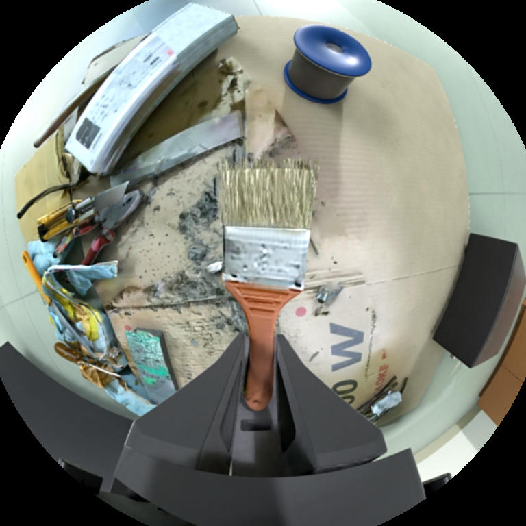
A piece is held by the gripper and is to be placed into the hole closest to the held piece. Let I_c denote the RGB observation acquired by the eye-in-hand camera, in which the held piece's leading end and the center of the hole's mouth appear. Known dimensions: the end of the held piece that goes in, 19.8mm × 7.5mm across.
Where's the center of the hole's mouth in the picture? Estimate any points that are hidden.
(256, 424)
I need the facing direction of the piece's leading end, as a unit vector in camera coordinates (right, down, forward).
[-0.04, 0.97, 0.24]
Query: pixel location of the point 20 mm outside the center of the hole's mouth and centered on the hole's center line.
(257, 411)
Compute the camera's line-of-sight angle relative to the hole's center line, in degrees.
29
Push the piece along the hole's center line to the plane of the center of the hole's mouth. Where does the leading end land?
(257, 411)
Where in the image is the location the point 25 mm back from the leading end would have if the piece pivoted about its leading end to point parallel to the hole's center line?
(258, 387)
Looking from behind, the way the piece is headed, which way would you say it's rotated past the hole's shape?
Clockwise.
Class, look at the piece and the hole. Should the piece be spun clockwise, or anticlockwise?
anticlockwise
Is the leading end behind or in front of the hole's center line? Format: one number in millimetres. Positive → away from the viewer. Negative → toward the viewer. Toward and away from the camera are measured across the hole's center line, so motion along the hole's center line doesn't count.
+12.5
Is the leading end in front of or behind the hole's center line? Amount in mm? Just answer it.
12.5 mm behind
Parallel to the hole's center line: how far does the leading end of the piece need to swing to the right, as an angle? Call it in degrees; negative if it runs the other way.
0
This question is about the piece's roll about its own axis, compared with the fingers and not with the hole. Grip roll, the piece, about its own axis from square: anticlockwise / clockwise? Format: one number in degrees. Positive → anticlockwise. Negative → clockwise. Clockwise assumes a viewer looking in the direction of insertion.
-6
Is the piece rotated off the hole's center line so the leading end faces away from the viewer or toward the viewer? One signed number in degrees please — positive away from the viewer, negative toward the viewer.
-1
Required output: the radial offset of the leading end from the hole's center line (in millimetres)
12.5
